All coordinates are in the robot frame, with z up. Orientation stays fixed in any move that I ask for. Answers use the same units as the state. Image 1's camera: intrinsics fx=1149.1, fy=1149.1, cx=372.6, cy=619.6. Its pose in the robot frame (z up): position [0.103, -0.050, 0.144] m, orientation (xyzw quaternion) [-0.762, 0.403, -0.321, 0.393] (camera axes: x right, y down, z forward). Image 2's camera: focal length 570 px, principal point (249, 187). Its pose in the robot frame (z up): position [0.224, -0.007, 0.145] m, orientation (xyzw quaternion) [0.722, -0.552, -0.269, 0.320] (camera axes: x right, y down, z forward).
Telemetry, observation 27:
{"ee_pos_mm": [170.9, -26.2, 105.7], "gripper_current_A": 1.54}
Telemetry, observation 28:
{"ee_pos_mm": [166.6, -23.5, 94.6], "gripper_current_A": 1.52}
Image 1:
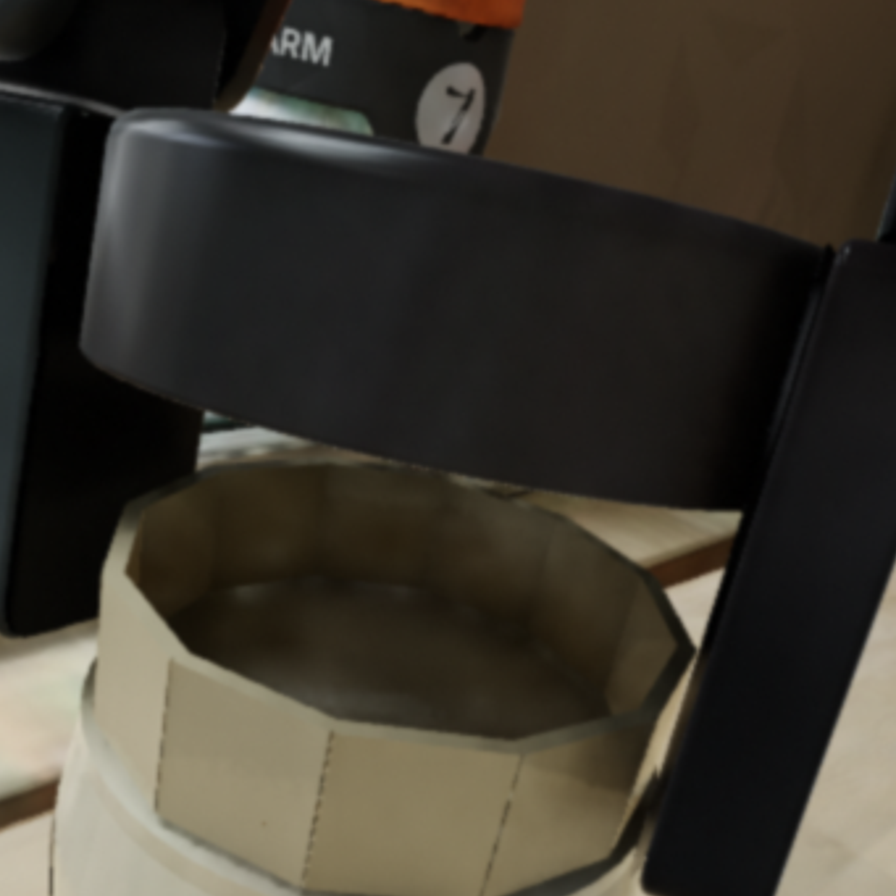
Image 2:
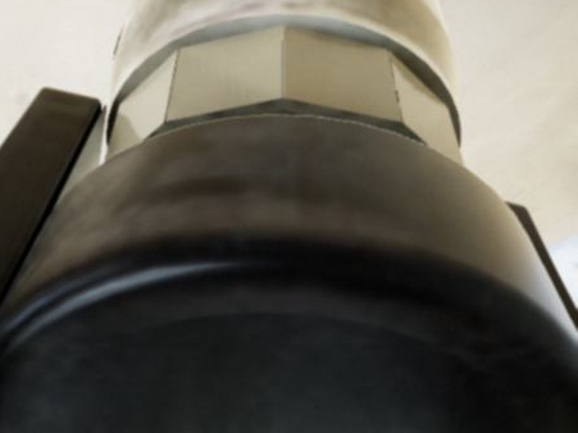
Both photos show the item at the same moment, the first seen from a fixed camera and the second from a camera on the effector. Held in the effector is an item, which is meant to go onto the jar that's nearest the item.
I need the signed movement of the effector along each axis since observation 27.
[-4.3, 2.7, -11.1]
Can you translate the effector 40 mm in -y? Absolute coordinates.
[166.6, -63.5, 94.6]
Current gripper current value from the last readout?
1.52 A
